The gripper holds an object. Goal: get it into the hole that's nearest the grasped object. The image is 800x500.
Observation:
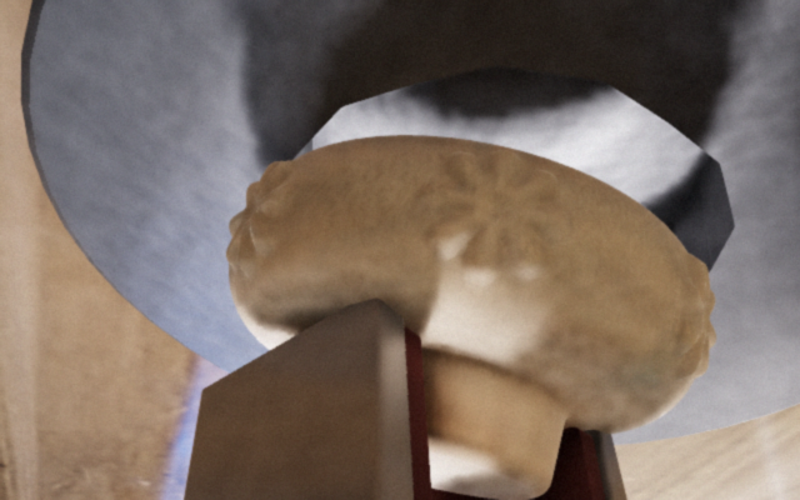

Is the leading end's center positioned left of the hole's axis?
yes

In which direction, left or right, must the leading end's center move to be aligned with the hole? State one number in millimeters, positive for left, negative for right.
-2.9

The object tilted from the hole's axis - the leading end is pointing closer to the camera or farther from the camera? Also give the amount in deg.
closer, 14.7 degrees

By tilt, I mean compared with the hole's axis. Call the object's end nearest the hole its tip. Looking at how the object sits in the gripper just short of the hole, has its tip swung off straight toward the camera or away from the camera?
Its tip has swung 14.7° toward the camera.

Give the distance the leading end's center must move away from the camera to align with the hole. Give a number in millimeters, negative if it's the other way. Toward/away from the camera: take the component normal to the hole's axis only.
10.9

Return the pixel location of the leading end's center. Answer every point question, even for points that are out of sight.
[476, 235]

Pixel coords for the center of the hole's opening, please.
[499, 239]

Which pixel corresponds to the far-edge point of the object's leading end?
[479, 306]

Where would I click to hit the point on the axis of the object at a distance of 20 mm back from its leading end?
[438, 403]

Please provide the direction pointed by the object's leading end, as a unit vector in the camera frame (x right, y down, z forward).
[0.23, -0.90, 0.38]

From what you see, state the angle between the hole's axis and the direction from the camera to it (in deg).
50.7 degrees

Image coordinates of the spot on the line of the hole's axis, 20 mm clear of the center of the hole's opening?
[492, 372]

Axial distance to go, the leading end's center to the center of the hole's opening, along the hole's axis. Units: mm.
8.6 mm

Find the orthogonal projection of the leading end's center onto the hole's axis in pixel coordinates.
[496, 293]

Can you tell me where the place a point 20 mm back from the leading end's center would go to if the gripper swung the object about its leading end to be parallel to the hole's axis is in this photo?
[464, 389]

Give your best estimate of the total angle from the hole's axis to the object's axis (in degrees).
16.5 degrees
